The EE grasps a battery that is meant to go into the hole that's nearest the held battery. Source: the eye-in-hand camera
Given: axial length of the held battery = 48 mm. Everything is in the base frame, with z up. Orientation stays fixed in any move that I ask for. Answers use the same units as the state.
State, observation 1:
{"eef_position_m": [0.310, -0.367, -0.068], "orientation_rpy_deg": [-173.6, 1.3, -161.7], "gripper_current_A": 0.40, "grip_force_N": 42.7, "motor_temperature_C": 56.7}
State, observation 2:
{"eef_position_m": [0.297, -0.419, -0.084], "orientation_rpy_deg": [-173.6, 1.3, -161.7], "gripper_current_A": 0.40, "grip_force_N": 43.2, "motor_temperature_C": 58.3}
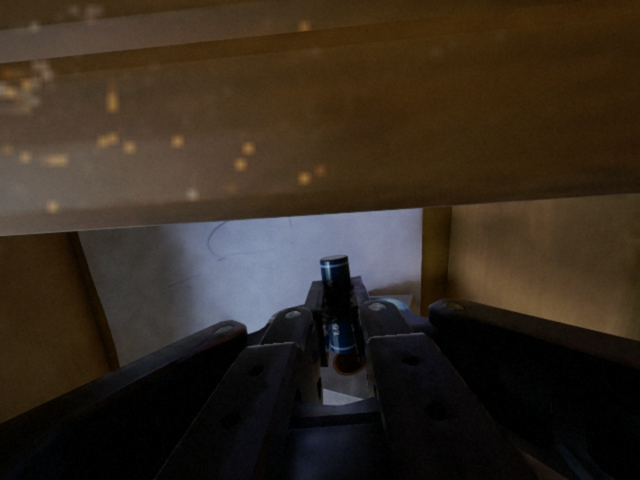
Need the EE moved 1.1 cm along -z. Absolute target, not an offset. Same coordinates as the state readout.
[0.297, -0.419, -0.095]
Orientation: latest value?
[-173.6, 1.3, -161.7]
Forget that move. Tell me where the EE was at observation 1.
[0.310, -0.367, -0.068]
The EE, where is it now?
[0.297, -0.419, -0.084]
